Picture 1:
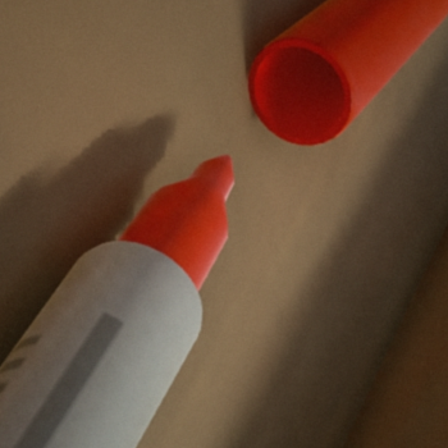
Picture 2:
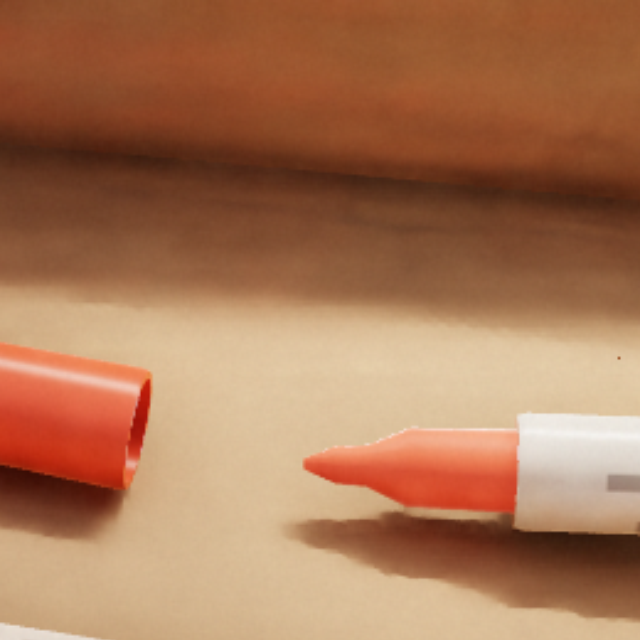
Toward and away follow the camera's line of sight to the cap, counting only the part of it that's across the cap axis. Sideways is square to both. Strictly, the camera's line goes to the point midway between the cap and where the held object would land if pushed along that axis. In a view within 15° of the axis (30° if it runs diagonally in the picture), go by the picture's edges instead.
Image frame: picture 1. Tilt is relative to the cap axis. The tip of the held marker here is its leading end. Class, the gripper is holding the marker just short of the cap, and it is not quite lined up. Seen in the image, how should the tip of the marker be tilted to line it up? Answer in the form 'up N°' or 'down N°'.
down 10°
